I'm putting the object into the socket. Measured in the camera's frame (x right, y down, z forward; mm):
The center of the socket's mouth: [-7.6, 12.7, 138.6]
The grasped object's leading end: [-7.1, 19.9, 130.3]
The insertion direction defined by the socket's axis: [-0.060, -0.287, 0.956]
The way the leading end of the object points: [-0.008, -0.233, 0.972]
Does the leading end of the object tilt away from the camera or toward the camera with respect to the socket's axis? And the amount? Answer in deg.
3.3° away
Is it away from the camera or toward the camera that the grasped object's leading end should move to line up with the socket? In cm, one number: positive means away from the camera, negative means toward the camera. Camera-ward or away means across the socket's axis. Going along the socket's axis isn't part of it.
-0.45
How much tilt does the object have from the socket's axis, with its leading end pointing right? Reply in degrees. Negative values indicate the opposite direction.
3.0
